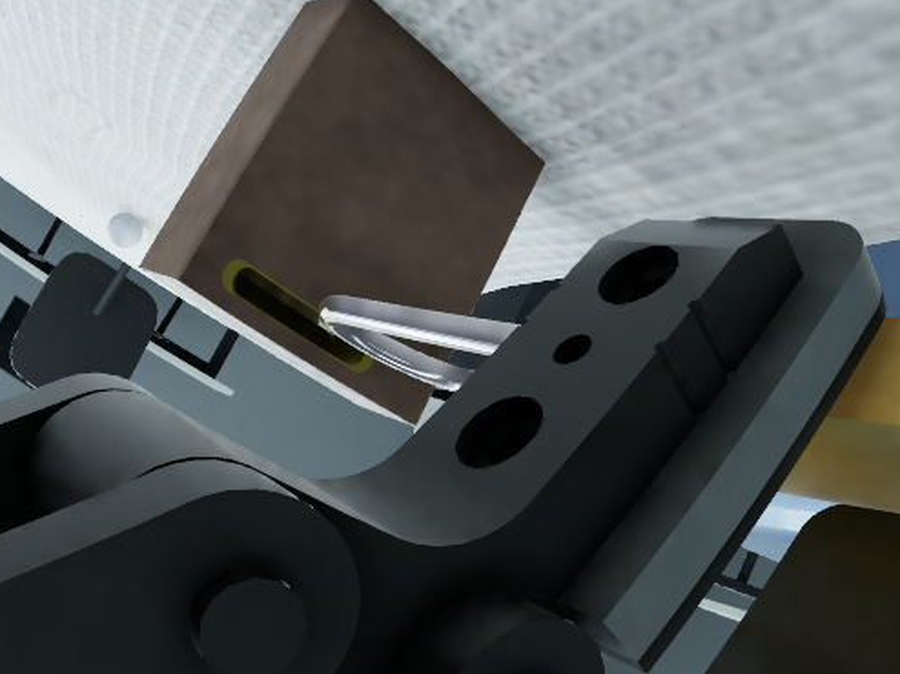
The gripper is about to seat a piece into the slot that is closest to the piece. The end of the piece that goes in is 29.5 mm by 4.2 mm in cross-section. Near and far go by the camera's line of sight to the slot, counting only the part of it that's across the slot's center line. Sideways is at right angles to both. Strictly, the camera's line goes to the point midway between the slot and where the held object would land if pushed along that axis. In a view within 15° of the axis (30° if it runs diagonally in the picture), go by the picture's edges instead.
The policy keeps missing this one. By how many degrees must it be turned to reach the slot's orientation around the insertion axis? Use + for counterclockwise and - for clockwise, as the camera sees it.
-2°

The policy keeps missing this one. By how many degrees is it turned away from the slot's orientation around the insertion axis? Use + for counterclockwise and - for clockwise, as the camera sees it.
2°

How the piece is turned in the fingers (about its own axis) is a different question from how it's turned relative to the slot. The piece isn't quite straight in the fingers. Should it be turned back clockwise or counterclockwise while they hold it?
It should be turned back clockwise, 21 degrees.

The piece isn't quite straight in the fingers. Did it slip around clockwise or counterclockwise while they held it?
It slipped around counterclockwise, 21 degrees.
